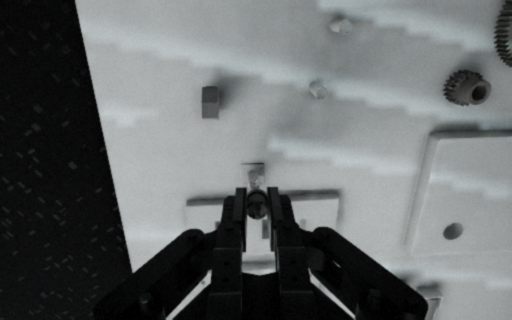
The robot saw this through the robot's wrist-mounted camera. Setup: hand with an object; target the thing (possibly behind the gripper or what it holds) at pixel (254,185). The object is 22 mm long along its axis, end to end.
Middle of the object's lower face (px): (256, 198)
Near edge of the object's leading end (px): (255, 188)
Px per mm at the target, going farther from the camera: 1.3
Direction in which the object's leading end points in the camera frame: [-0.01, -0.42, 0.91]
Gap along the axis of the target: 12.6 mm
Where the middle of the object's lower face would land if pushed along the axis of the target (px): (255, 188)
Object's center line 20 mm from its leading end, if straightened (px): (259, 215)
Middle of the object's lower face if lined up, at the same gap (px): (255, 194)
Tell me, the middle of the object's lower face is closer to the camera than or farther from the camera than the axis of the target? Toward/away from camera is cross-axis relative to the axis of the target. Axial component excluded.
Farther
